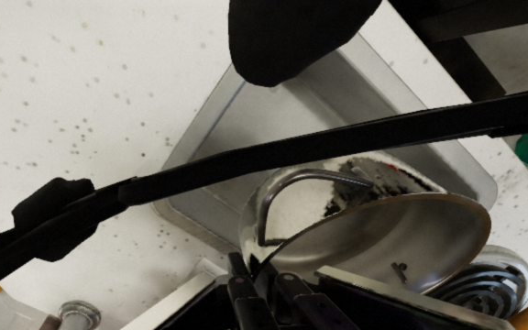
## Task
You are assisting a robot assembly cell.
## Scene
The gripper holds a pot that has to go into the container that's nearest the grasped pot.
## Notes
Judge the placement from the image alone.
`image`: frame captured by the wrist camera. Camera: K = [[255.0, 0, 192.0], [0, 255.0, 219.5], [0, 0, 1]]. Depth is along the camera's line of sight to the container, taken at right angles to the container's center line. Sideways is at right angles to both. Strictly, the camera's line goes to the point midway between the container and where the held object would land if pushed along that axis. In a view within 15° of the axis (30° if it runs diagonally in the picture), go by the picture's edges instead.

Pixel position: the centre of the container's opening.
[322, 200]
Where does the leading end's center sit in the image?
[312, 210]
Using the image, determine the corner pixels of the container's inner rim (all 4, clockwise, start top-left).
[296, 6], [484, 201], [337, 311], [160, 199]
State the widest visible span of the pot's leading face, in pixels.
150
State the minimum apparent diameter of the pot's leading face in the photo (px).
91
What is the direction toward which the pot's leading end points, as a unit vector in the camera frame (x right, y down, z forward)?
[-0.07, -0.69, 0.72]
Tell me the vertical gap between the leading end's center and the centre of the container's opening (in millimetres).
24.0
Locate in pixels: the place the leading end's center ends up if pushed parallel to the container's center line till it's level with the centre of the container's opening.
[301, 198]
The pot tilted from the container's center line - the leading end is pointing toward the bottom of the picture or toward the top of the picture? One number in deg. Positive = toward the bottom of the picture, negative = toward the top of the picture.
-10
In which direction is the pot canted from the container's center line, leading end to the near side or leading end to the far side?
near side
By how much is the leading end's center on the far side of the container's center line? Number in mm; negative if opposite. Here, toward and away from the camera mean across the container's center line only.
-15.0
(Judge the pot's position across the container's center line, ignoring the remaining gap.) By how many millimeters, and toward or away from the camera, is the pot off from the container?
15.0 mm toward the camera.
